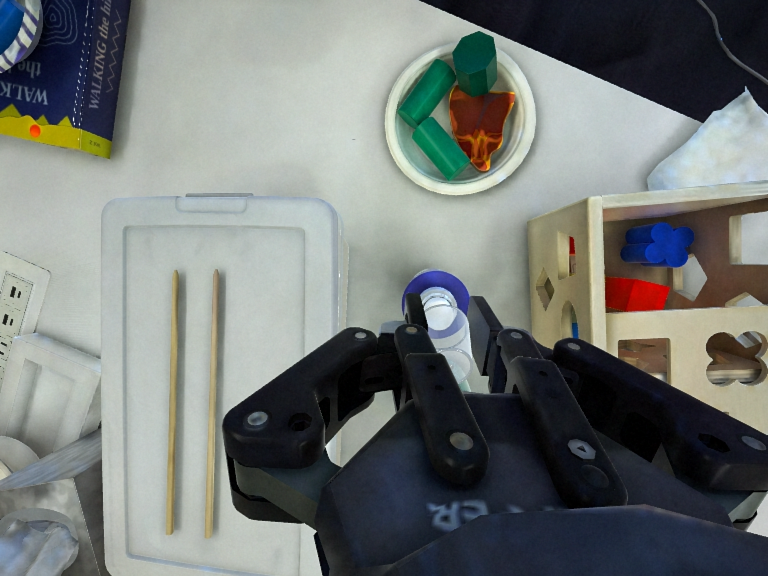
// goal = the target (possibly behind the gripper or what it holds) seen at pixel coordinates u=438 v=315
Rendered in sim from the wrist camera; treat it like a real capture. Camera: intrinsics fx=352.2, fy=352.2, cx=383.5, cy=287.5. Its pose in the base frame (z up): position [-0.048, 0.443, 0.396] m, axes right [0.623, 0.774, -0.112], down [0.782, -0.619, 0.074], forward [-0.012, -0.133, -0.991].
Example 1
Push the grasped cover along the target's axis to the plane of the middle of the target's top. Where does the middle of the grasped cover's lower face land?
(438, 316)
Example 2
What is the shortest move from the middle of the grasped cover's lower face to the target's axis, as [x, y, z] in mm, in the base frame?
[-0.4, 0.3, 0.0]
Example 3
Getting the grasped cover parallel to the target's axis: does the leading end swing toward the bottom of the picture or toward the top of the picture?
Down
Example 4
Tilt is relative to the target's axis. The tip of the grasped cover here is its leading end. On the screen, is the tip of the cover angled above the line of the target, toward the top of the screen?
Yes
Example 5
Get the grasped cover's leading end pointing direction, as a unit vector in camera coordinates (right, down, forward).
[0.04, -0.42, 0.91]
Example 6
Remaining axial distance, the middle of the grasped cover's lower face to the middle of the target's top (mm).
Hard to tell when looking along the axis: roughly 20 to 42 mm. A look from the side would settle it.
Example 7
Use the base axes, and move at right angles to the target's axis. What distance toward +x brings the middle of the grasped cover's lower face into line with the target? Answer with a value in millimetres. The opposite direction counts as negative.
0
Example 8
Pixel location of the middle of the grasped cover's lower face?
(441, 327)
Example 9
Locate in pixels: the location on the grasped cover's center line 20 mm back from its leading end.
(446, 351)
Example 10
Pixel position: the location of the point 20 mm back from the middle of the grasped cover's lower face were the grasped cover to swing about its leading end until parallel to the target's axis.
(444, 335)
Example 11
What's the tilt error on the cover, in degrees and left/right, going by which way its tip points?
4° left
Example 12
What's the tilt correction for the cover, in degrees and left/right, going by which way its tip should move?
4° right
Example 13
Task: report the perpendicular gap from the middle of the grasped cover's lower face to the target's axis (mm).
0 mm
